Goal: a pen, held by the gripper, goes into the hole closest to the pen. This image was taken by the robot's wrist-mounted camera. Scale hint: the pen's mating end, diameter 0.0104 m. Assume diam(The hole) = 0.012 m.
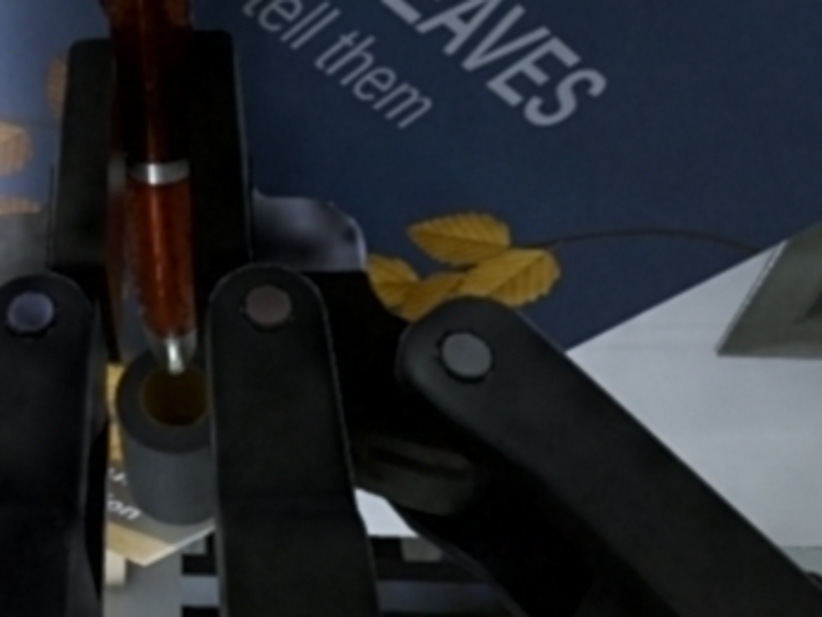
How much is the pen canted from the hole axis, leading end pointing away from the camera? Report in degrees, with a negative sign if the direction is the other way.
0

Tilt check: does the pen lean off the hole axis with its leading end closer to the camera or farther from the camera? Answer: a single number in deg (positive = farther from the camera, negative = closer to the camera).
0

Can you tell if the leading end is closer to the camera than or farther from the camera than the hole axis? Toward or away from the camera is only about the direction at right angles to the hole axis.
farther

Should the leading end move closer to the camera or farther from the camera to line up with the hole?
closer
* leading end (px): [174, 365]
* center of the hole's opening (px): [176, 395]
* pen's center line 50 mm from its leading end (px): [159, 168]
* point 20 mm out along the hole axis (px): [170, 326]
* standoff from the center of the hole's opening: 2.9 mm
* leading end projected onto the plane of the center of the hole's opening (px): [175, 374]
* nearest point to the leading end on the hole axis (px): [175, 386]
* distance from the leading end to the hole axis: 4.1 mm
